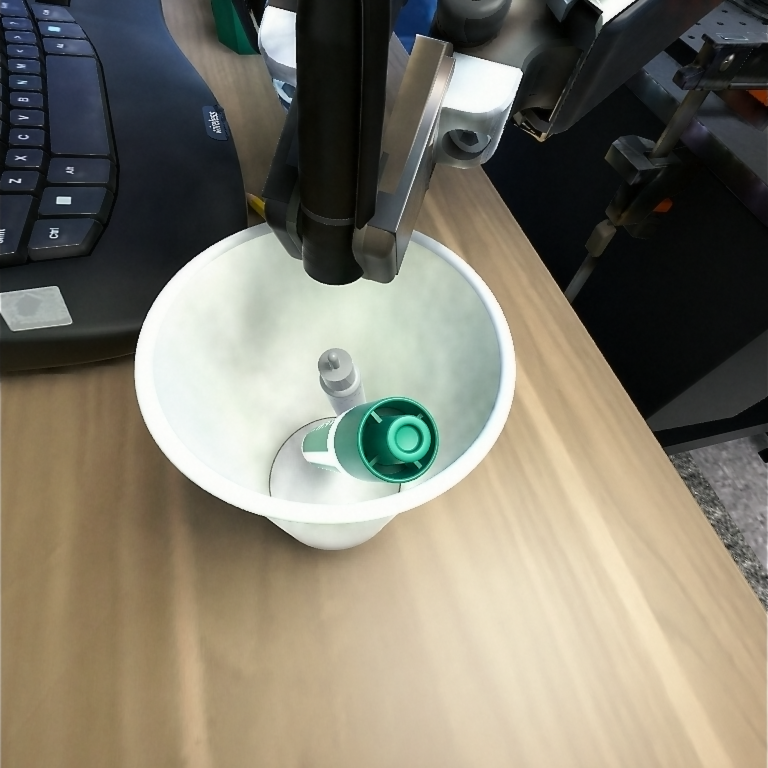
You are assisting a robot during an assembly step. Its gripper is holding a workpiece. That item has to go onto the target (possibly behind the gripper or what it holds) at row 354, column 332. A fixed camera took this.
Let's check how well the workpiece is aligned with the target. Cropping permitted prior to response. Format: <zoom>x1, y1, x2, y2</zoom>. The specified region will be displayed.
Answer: <zoom>180, 110, 500, 430</zoom>
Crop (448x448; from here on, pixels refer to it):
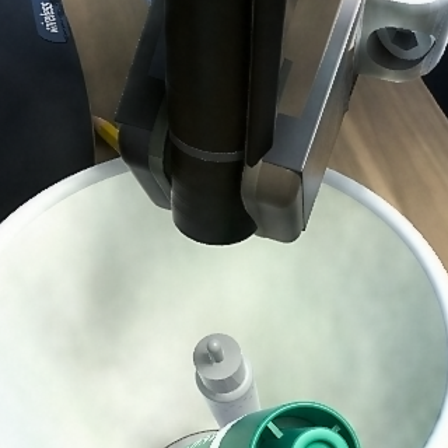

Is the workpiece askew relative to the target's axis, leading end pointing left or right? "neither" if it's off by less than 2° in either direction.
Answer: neither

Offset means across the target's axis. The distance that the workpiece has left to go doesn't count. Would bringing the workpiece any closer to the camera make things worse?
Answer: No

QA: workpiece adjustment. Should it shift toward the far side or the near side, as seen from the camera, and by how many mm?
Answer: Near side, 3 mm

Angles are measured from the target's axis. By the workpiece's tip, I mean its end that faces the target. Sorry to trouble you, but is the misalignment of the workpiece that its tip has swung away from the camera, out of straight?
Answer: No

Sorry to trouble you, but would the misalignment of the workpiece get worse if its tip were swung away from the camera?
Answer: No

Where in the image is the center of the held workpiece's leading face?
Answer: [216, 215]

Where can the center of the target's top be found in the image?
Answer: [213, 342]

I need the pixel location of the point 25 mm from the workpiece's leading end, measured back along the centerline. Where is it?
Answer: [220, 29]

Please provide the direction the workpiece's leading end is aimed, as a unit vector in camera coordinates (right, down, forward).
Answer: [-0.11, 0.56, 0.82]

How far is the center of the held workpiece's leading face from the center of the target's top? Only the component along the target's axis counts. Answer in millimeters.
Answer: 26 mm

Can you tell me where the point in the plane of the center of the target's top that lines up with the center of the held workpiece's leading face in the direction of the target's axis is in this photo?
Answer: [216, 328]
